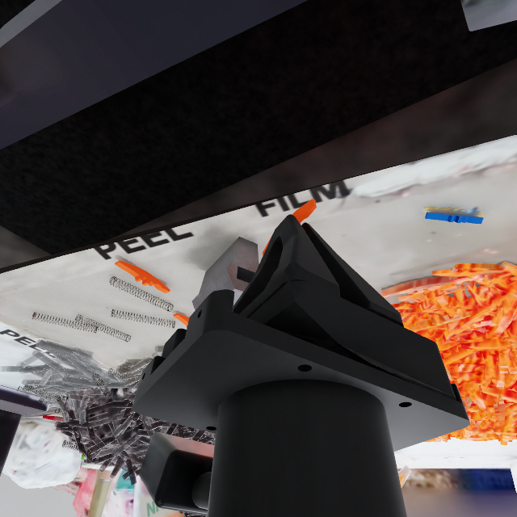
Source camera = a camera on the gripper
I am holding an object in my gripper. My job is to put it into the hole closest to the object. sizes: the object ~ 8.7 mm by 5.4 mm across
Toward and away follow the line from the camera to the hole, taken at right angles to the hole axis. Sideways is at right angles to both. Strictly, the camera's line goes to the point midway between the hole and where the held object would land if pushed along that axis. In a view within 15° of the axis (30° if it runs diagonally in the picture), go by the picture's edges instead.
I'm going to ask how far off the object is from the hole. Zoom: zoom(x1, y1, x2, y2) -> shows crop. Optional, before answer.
zoom(200, 210, 300, 310)
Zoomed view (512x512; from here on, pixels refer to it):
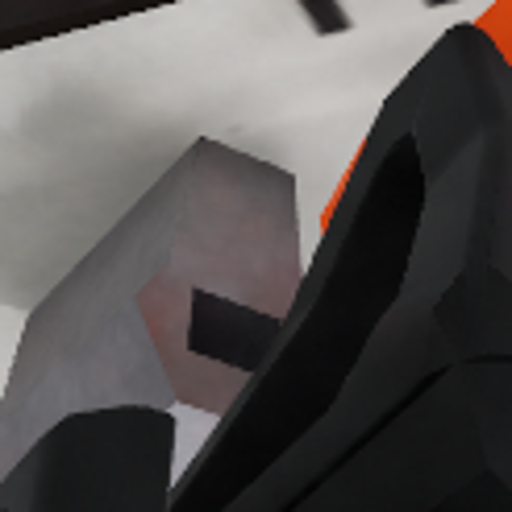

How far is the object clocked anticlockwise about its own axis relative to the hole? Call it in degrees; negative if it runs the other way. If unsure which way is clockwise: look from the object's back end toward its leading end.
5

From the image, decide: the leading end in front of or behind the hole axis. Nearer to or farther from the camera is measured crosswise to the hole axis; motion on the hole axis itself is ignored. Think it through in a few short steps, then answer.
Leading end at (326, 236), hole at (235, 334)
Gap along the axis ≈ 17.9 mm
Pushed straight in, it lands at (246, 306)
Its miss has a component of 26.6 px away from the viewer
Scale that way ≈ 6.12 px/mm
Offset = 26.6 / 6.12 = 4.3 mm
So: behind

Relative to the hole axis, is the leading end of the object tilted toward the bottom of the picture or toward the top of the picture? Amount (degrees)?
3 deg down

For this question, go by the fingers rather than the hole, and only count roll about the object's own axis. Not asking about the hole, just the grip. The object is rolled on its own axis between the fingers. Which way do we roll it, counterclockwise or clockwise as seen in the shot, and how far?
Clockwise, 10°

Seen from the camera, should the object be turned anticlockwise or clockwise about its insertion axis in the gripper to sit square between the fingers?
Clockwise

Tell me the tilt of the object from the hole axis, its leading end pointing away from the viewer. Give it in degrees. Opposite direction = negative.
-5

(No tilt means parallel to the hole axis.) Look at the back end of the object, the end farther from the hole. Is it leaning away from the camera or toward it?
Away

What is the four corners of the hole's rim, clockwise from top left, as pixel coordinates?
(193, 286), (281, 319), (277, 382), (187, 349)

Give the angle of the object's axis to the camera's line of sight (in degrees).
51

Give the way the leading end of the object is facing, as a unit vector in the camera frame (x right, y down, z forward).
[-0.54, 0.55, 0.64]
